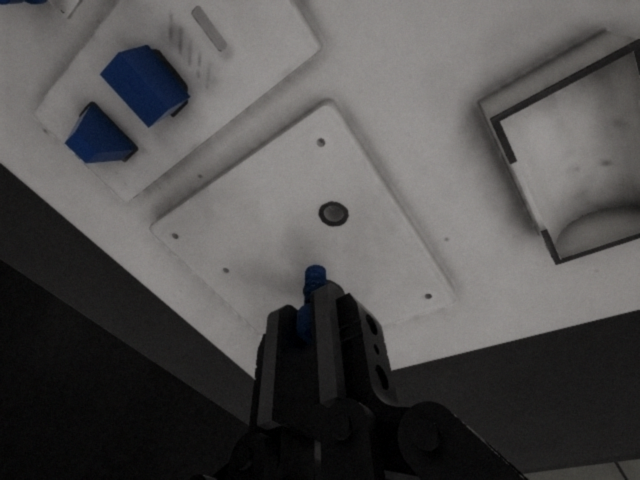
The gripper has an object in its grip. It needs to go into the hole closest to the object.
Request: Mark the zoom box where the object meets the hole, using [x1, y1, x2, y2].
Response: [270, 200, 390, 320]
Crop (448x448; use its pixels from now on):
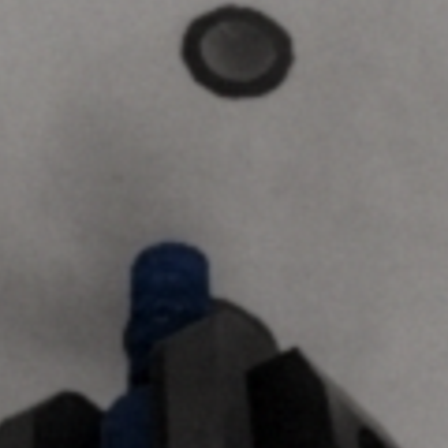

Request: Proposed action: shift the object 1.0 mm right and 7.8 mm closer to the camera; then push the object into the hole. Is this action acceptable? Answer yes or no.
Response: No. Tilt the object's rear end 11° left, pivoting on its leading end. Then make that move, and guide it straight in.
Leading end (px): [170, 267]
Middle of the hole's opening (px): [236, 54]
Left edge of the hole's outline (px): [199, 44]
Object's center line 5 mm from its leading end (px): [170, 303]
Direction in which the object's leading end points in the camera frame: [-0.01, -0.64, 0.77]
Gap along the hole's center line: 29.3 mm
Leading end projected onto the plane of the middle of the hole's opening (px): [214, 105]
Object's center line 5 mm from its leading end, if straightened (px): [161, 300]
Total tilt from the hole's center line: 11°
